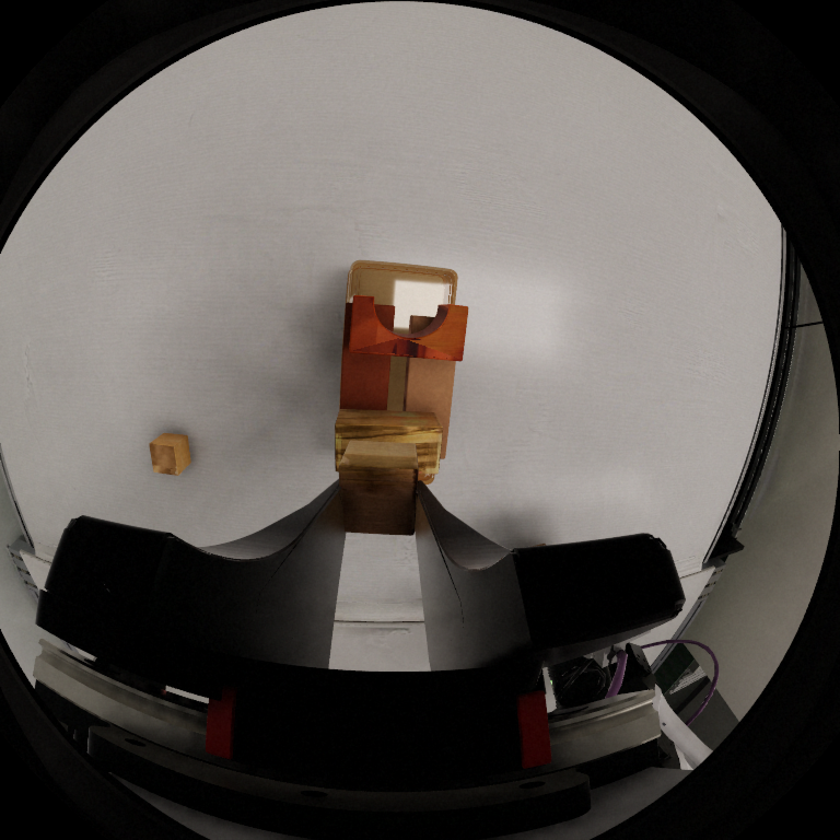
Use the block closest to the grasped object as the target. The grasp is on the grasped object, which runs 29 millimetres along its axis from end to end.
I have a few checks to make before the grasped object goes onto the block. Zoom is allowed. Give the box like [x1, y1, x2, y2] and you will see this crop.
[270, 300, 530, 560]
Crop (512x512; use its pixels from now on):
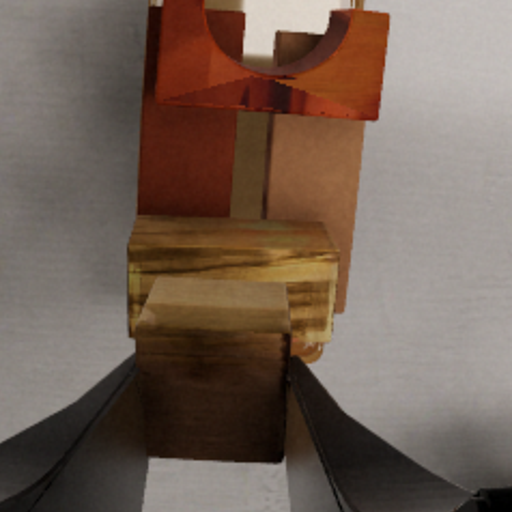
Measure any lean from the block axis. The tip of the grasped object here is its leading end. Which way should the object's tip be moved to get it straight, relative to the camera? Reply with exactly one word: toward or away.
toward
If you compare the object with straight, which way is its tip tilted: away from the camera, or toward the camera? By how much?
Away from the camera, 3 degrees
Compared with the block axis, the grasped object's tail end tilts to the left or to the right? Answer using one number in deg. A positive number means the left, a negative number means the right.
5
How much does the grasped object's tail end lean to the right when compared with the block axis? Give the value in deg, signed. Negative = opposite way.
-5
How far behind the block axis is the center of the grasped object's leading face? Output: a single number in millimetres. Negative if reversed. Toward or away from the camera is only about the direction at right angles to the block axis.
-6.1
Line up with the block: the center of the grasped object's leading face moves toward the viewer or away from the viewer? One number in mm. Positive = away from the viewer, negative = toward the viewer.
6.1
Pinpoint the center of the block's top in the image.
(232, 296)
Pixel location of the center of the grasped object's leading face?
(219, 338)
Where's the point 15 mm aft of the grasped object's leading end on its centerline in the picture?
(215, 367)
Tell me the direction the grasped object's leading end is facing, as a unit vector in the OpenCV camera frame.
[-0.05, -0.26, 0.96]
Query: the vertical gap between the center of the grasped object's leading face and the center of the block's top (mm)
38.3
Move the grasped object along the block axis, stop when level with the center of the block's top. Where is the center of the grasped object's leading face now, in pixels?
(215, 277)
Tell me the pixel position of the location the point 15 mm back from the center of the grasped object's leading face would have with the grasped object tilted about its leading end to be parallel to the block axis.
(221, 370)
